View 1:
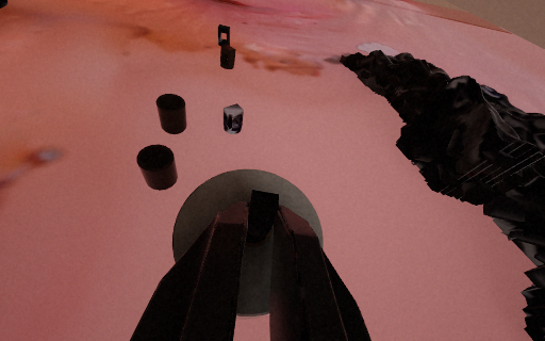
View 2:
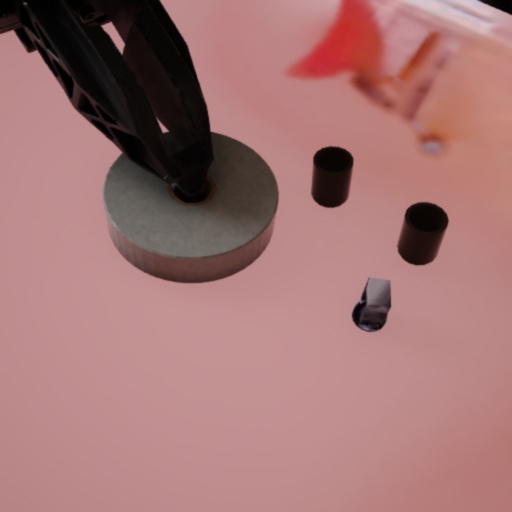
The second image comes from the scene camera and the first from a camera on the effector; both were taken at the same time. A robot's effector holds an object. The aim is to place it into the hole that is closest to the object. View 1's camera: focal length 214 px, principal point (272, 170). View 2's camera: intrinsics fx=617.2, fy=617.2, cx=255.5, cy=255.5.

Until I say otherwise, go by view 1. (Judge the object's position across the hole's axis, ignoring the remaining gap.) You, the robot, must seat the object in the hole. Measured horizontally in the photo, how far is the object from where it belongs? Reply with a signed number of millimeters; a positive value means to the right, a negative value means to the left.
+1.7 mm

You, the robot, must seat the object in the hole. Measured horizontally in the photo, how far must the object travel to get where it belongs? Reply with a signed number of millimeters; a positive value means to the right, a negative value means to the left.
-1.7 mm

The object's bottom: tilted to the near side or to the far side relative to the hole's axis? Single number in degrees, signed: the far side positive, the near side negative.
-11
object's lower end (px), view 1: (257, 224)
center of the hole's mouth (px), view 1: (252, 226)
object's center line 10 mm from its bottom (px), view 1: (262, 209)
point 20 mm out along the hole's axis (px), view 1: (259, 203)
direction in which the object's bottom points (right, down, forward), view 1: [-0.21, 0.74, 0.64]
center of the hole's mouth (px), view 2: (191, 188)
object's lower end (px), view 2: (187, 183)
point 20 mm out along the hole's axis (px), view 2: (191, 146)
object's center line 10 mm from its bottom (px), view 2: (190, 166)
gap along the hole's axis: 3.3 mm
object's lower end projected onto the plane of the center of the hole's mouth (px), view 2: (187, 189)
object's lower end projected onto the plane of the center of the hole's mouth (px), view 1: (256, 228)

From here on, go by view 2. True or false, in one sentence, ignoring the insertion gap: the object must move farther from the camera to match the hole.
True, it must move farther from the camera.

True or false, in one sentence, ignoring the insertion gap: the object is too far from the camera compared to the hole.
False, it is not too far from the camera.
